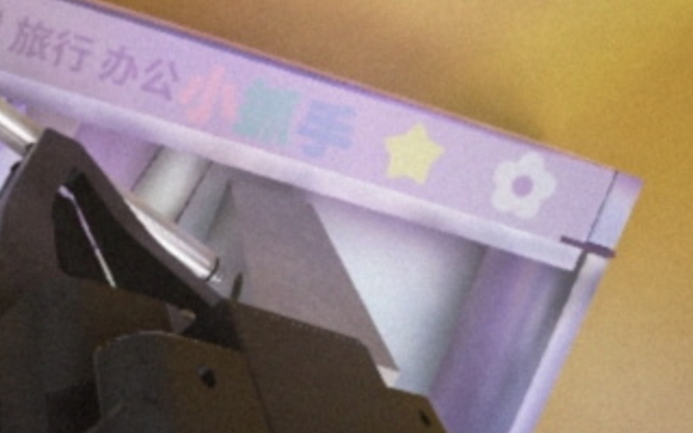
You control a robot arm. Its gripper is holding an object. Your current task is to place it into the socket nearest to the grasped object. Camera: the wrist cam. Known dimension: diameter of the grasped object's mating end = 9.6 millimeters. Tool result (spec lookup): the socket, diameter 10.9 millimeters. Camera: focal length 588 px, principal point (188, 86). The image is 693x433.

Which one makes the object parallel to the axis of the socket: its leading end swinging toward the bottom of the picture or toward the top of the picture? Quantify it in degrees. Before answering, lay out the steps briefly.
Leading end at (221, 277)
50 mm back along its center line: (87, 183)
If it were straight, that would be at (61, 225)
The difference has a component of 46.9 px toward the top of the picture
At about 3.6 px/mm, that's 46.9 / 3.6 = 13.0 mm
Its rear end leans asin(13.0 / 50) = 15° that way, so its leading end points toward the bottom of the picture
=> Up, 15°

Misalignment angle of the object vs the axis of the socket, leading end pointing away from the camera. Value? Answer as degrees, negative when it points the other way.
15

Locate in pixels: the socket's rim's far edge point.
(231, 288)

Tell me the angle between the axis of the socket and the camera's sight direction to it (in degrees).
76°

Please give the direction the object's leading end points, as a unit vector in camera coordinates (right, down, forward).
[0.76, 0.60, 0.23]

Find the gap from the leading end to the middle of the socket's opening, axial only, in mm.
5.3 mm

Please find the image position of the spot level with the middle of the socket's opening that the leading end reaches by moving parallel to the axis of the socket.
(238, 283)
